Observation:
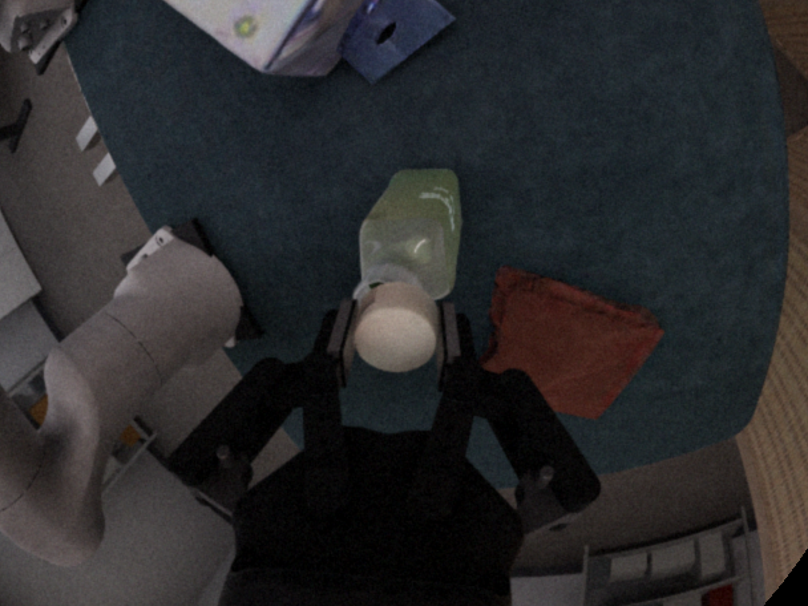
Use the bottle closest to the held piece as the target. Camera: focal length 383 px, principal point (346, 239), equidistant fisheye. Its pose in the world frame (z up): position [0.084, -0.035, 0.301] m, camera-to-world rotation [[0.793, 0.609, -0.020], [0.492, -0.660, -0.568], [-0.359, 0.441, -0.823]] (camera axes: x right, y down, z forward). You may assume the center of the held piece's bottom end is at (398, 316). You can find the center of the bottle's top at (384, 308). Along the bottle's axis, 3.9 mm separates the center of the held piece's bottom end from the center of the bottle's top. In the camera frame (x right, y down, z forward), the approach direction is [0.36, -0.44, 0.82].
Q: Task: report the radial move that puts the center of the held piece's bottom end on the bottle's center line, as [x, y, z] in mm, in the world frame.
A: [-6.9, -4.2, 0.0]
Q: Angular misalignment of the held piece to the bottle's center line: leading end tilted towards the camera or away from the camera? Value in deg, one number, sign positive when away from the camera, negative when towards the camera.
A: 6
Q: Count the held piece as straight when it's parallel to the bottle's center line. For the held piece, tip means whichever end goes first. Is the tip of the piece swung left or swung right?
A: It's swung left.
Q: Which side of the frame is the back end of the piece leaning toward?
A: Right
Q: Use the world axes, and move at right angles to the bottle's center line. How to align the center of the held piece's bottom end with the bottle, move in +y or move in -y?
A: -y
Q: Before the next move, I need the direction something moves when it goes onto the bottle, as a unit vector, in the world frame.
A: [0.00, 0.00, -1.00]
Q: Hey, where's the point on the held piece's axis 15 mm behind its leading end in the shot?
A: (395, 335)
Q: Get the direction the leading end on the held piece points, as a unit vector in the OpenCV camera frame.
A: [0.18, -0.41, 0.89]
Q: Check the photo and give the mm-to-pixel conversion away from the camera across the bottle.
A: 1.5
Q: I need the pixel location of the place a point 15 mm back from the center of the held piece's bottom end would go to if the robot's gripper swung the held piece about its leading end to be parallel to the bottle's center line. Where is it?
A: (389, 336)
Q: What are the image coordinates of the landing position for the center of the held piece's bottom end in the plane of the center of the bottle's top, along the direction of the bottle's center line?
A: (400, 311)
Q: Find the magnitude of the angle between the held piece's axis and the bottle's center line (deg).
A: 11
